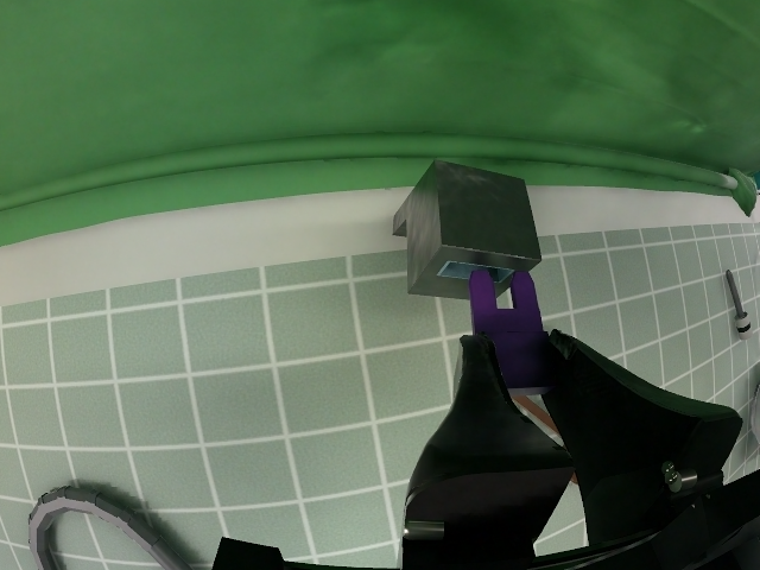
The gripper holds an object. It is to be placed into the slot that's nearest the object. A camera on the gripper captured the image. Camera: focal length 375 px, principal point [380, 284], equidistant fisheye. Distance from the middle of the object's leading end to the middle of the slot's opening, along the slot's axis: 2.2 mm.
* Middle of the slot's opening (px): [476, 272]
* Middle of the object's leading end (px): [500, 272]
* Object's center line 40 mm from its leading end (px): [513, 372]
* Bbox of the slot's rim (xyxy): [439, 261, 512, 282]
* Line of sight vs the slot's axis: 64 degrees
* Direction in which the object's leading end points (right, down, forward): [0.03, -0.86, 0.51]
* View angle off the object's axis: 59 degrees
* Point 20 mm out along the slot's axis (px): [480, 320]
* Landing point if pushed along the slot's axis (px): [499, 267]
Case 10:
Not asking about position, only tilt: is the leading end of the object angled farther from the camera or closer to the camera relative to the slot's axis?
Farther
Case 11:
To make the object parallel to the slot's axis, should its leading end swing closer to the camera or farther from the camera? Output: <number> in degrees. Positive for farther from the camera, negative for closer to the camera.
-6
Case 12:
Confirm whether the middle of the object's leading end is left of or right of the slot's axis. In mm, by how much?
Right, 9 mm
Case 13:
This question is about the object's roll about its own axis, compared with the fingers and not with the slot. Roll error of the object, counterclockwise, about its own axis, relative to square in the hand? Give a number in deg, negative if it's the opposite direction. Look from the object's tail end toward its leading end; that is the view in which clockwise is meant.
2
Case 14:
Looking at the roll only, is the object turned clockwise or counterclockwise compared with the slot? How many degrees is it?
Counterclockwise, 12 degrees
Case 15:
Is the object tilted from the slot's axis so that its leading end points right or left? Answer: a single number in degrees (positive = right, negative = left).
-1
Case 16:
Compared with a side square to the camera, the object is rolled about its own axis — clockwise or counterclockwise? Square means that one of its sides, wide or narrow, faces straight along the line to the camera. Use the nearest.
Clockwise
